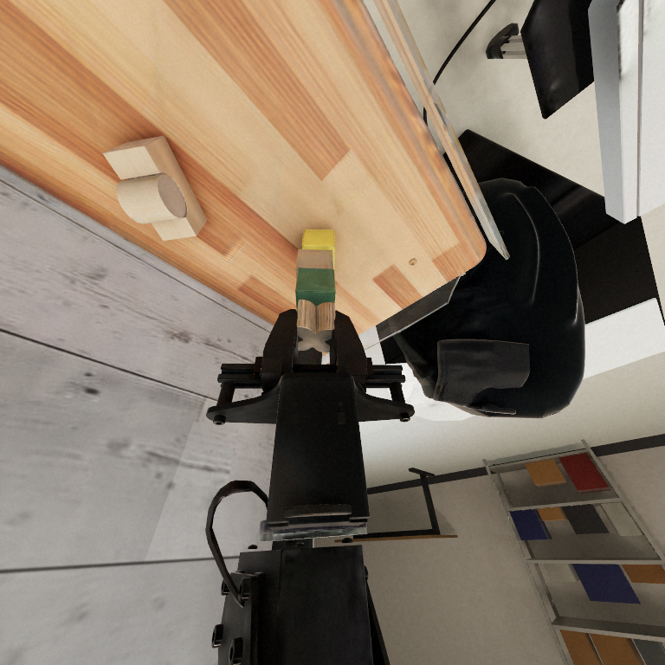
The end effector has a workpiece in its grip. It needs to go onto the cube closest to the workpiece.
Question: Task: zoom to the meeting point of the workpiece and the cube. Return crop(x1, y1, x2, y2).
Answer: crop(260, 230, 380, 350)
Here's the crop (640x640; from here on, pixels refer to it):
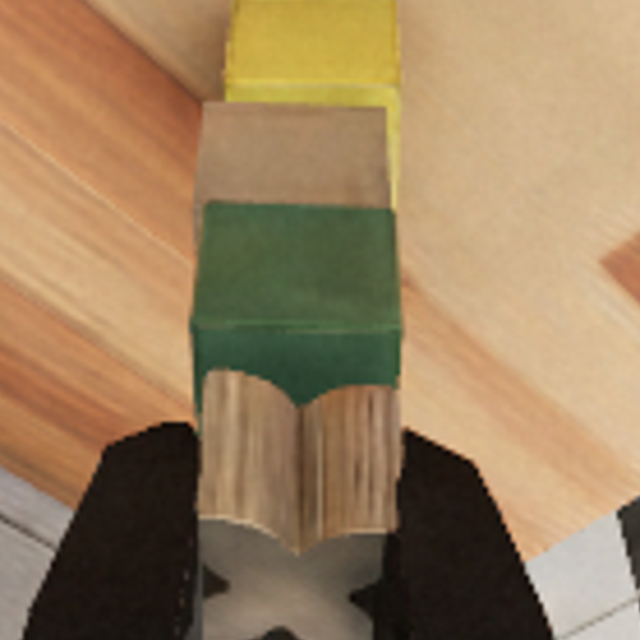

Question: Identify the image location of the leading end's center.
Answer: x=292, y=444

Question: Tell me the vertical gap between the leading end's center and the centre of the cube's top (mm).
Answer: 13.2

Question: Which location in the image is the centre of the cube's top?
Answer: x=296, y=407

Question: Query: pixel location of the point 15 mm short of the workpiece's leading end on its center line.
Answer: x=290, y=532

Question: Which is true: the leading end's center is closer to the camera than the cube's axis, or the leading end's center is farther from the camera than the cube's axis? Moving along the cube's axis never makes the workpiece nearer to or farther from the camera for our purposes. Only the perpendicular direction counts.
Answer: closer

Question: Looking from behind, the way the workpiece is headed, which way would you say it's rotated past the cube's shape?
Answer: Clockwise.

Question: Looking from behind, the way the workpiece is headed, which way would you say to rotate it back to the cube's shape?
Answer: Counterclockwise.

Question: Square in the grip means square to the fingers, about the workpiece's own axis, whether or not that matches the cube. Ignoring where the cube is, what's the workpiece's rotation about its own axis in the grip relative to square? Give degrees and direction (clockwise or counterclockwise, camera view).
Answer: 4° clockwise

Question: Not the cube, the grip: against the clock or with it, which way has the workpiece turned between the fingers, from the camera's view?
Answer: with

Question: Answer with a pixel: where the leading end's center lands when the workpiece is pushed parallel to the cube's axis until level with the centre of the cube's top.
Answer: x=294, y=376

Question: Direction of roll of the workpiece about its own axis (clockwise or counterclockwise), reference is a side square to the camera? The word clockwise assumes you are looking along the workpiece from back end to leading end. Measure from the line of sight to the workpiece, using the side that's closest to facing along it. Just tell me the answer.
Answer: clockwise

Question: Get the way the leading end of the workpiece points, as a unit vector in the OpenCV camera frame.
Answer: [-0.03, -0.76, 0.65]

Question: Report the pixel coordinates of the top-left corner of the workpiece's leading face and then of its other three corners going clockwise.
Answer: x=202, y=365, x=401, y=385, x=372, y=514, x=193, y=499
